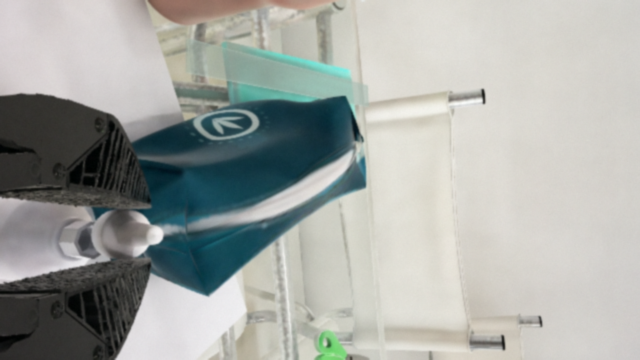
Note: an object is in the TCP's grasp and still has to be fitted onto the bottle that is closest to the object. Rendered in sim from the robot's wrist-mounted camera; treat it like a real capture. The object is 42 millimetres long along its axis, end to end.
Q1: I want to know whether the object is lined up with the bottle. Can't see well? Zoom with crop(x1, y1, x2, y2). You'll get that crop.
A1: crop(30, 110, 250, 330)
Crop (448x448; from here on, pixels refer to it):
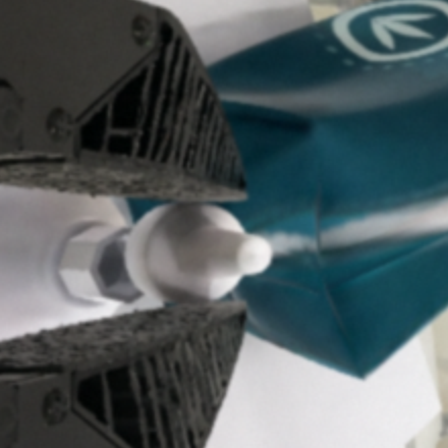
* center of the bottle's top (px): (127, 265)
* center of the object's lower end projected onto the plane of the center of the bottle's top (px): (160, 252)
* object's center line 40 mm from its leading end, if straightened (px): (313, 256)
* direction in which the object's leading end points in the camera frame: [-0.63, 0.08, 0.77]
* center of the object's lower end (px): (176, 252)
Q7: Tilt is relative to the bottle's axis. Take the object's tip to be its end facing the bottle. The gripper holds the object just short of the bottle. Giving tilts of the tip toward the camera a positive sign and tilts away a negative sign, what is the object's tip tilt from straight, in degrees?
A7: -17°
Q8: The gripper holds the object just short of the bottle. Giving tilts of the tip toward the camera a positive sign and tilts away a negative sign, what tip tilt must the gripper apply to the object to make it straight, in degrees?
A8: +17°
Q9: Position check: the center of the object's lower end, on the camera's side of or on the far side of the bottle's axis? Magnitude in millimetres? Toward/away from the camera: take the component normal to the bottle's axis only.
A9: far side, 6.7 mm
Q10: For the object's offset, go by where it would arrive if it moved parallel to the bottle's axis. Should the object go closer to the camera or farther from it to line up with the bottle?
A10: Closer
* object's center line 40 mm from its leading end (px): (250, 254)
